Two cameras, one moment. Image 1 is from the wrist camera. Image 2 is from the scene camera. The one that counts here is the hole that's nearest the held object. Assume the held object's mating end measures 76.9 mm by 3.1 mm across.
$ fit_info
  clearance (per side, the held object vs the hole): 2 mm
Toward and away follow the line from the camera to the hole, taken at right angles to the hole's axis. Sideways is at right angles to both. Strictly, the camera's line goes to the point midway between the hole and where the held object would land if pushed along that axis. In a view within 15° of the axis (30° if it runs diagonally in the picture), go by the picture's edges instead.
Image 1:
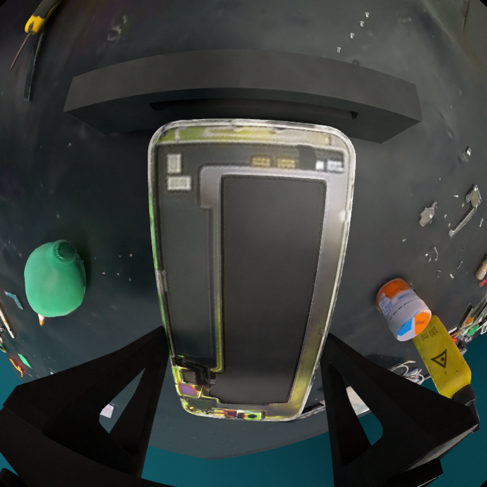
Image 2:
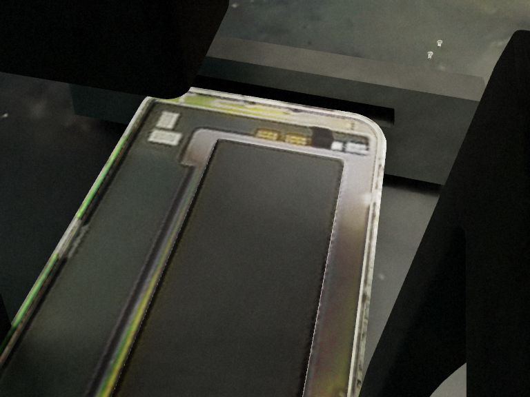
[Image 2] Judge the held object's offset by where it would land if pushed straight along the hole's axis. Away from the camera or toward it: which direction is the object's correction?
Away from the camera.
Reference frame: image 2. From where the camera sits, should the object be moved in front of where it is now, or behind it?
behind
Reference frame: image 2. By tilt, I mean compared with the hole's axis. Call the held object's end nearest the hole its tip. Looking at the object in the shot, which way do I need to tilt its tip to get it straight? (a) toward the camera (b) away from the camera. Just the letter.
b
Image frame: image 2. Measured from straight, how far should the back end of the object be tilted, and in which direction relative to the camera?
12°, toward the camera
